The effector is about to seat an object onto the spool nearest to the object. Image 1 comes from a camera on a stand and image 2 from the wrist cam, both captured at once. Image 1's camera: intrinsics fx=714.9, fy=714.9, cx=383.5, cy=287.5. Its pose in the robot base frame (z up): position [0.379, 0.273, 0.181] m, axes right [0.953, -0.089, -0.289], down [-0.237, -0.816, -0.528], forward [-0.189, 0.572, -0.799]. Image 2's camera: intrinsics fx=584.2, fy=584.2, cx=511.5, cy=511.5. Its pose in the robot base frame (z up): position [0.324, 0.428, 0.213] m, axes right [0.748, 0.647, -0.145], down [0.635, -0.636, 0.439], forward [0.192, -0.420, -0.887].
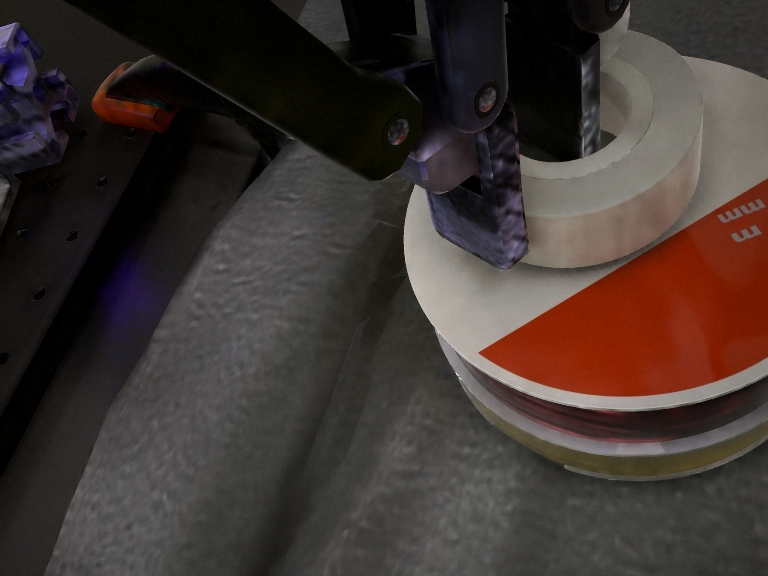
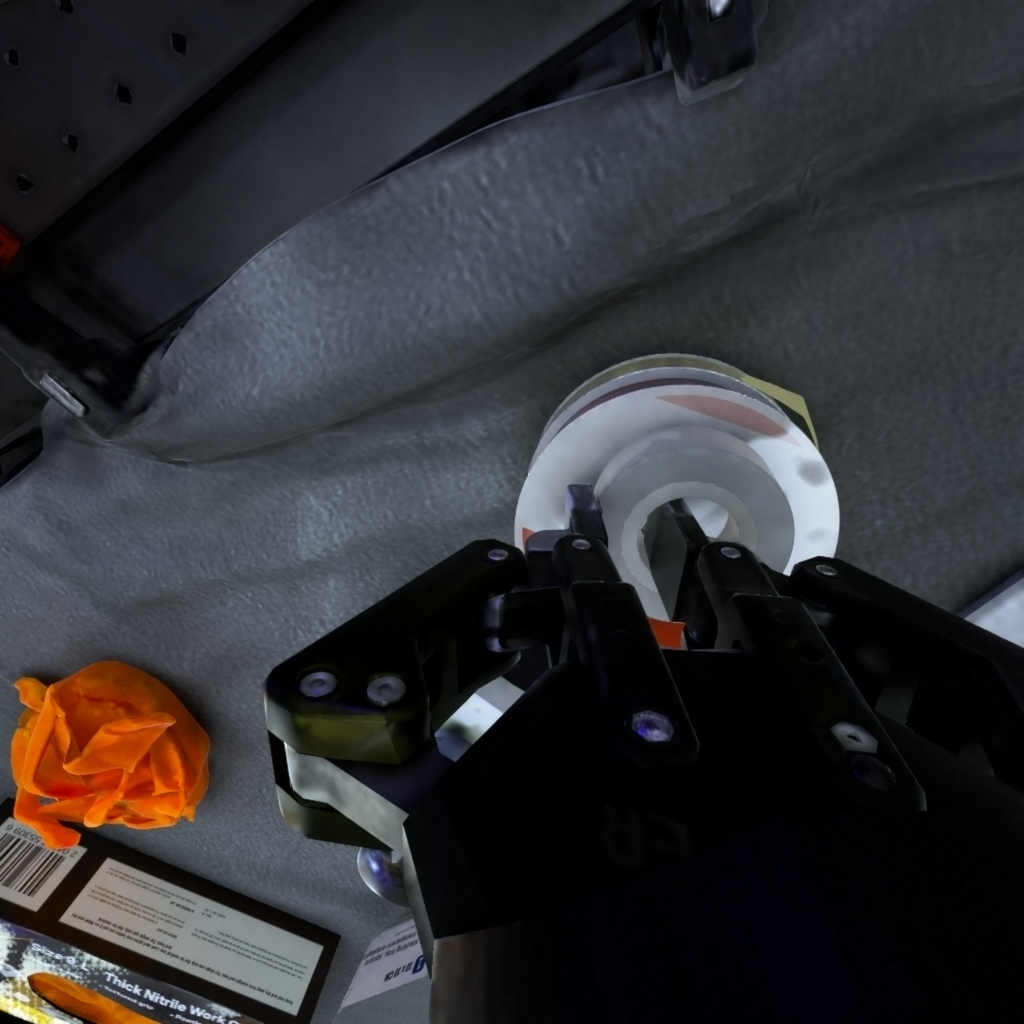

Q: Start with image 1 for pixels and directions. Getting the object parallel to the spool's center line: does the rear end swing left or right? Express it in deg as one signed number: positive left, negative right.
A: -1
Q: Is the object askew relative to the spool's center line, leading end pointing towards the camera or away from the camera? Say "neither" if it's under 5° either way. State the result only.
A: neither
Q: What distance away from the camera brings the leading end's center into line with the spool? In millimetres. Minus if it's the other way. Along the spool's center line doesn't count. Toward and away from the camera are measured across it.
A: -9.0
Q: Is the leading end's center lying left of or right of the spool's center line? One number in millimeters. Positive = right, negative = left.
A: -8.1
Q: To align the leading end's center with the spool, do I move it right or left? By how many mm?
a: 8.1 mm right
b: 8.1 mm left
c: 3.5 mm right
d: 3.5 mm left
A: a
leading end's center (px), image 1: (573, 170)
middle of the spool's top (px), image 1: (612, 204)
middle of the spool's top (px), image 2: (669, 542)
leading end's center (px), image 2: (681, 512)
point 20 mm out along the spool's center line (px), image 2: (675, 576)
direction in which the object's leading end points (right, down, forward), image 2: [0.17, -0.43, 0.89]
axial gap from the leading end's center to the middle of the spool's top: 2.8 mm
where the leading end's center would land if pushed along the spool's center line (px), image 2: (680, 508)
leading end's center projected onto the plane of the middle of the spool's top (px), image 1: (574, 178)
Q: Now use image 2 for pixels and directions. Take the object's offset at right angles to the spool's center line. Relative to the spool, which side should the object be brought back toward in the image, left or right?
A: Left
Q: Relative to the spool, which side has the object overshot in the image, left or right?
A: Right
